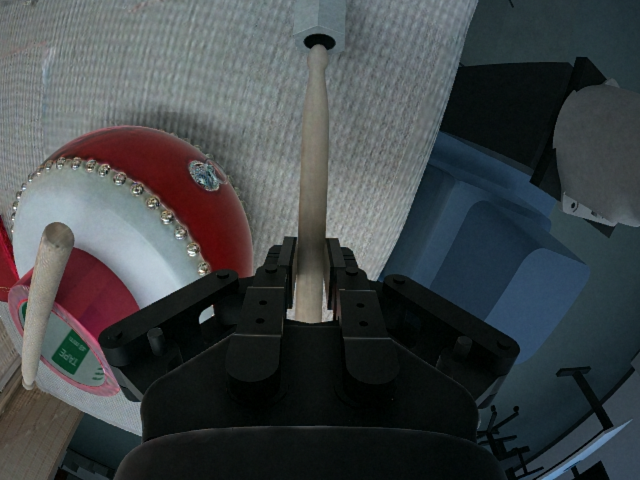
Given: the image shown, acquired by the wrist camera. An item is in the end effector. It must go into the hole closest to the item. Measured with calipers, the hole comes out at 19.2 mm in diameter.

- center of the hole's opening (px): [319, 42]
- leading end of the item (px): [318, 45]
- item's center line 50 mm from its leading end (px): [315, 116]
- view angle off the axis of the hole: 53°
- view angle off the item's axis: 55°
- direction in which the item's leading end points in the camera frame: [0.03, -1.00, -0.05]
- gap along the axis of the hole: 5.2 mm
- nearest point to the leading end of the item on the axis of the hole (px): [319, 48]
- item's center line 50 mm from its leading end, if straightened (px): [314, 115]
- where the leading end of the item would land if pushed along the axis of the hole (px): [319, 39]
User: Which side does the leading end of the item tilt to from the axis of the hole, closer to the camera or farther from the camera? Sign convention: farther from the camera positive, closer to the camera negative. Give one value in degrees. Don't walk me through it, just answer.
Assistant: -1
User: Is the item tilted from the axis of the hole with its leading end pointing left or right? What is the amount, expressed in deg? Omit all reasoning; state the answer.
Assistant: left, 1°
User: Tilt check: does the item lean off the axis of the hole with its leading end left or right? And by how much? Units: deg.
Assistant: left, 1°
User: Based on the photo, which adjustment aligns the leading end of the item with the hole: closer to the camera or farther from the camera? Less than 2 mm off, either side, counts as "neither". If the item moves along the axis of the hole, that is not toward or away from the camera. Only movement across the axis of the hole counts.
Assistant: farther
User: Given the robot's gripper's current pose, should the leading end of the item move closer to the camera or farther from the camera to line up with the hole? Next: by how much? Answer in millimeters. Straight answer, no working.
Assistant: farther, 3.3 mm
